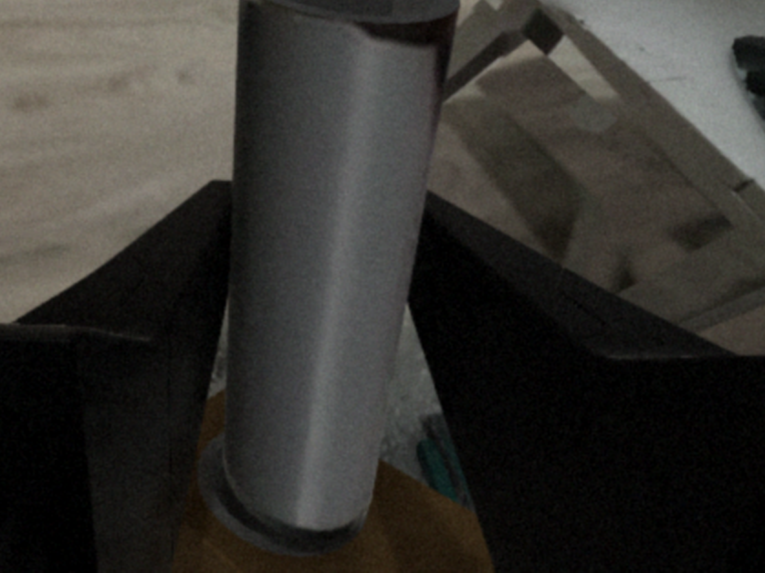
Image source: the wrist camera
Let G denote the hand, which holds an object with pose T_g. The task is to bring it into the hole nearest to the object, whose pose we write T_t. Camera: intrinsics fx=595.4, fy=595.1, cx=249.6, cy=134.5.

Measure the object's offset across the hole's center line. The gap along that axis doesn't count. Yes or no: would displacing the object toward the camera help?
No

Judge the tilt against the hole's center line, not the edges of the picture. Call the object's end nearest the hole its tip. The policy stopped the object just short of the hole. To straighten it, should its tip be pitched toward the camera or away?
Its tip should be pitched toward the camera.

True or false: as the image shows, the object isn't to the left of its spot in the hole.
True

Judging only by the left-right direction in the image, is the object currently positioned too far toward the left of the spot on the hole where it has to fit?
No
